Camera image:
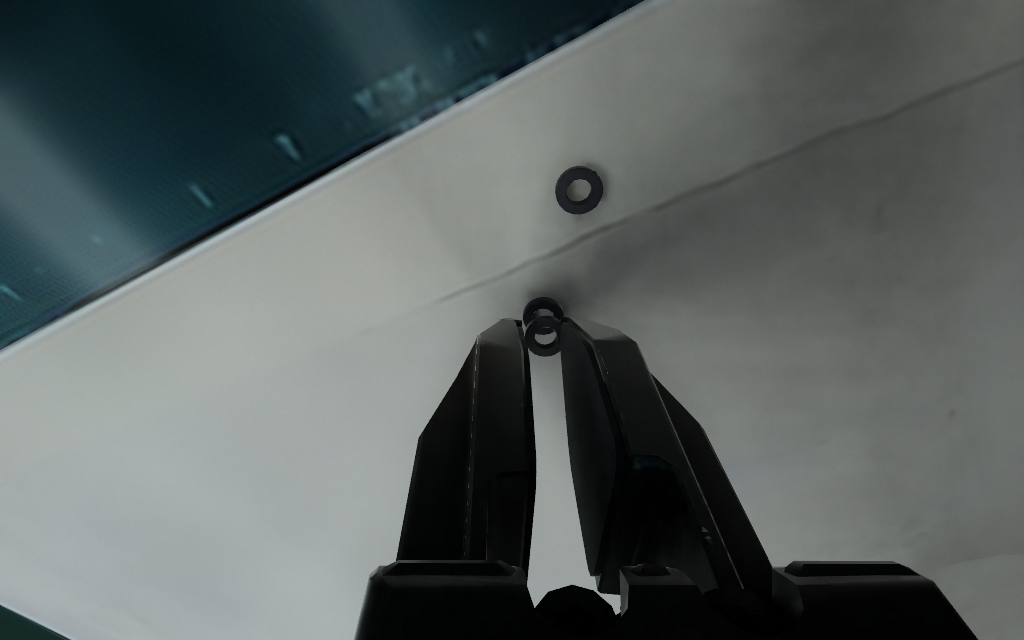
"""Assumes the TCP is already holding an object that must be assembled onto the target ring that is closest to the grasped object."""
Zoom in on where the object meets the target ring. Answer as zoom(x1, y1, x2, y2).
zoom(500, 280, 600, 380)
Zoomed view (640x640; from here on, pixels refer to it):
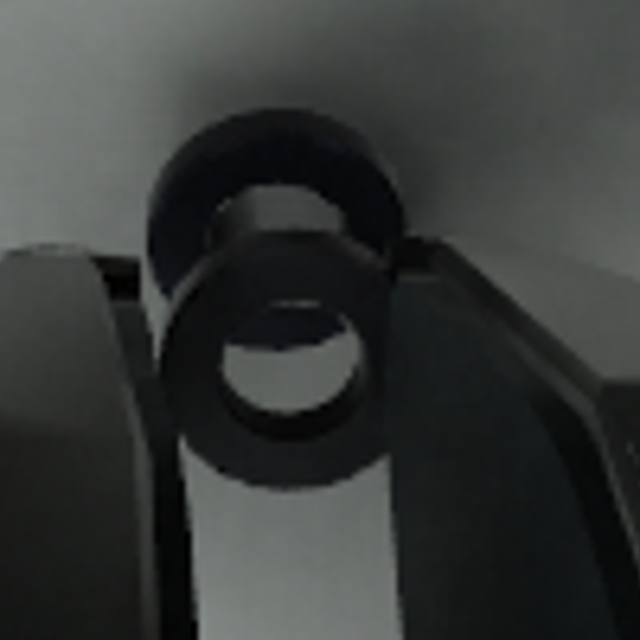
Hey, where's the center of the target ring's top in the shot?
(277, 246)
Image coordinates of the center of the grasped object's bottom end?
(289, 348)
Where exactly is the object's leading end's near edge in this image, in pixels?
(274, 225)
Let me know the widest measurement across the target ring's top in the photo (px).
263 px
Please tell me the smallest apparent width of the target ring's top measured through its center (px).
220 px
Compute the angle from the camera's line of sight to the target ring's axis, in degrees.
32 deg
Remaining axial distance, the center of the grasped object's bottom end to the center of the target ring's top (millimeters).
3.5 mm
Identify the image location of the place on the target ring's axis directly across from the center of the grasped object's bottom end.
(282, 300)
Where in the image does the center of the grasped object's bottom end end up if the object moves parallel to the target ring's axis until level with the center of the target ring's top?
(283, 294)
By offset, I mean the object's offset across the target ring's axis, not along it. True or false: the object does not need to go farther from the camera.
True
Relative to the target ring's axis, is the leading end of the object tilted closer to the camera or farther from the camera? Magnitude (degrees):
farther, 11 deg
